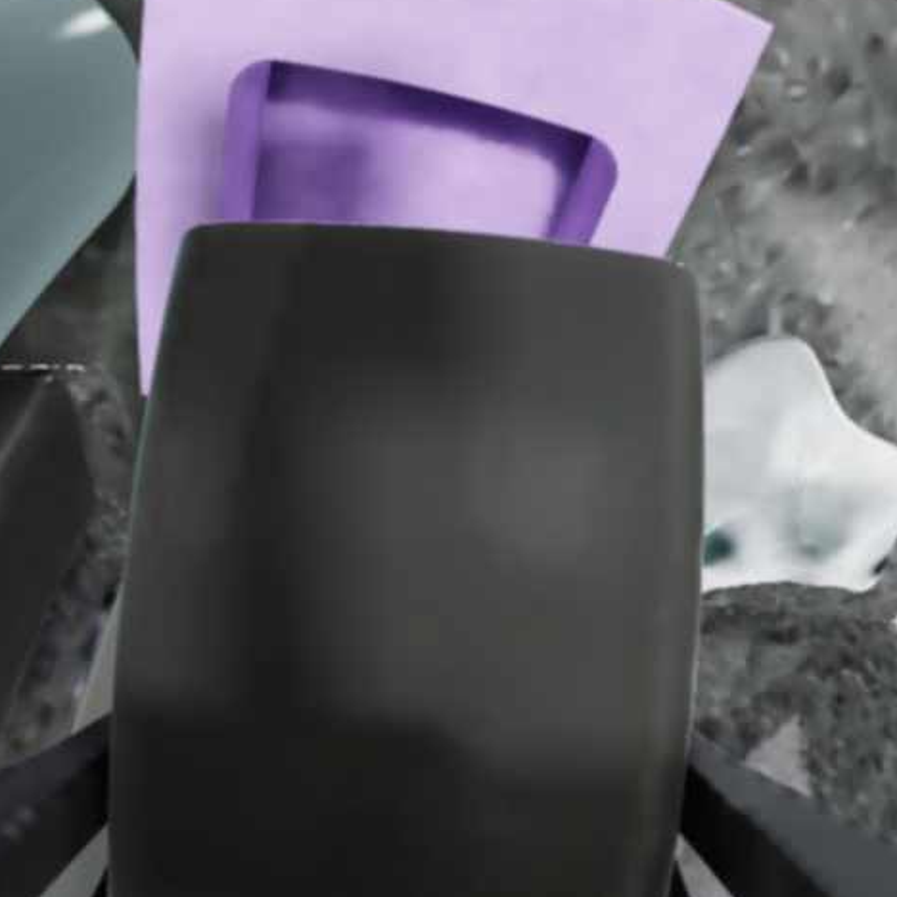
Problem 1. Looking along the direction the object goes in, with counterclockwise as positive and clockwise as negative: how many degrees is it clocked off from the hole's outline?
10°
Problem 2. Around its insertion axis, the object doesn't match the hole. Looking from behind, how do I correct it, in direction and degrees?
Clockwise by 10°
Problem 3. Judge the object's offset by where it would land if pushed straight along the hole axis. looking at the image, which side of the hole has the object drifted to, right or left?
right
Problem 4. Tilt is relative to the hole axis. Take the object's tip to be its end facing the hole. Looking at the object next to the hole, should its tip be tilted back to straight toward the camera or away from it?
Its tip should be tilted back away from the camera.
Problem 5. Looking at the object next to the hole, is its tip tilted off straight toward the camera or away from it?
Its tip is tilted off toward the camera.
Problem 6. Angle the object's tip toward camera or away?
away
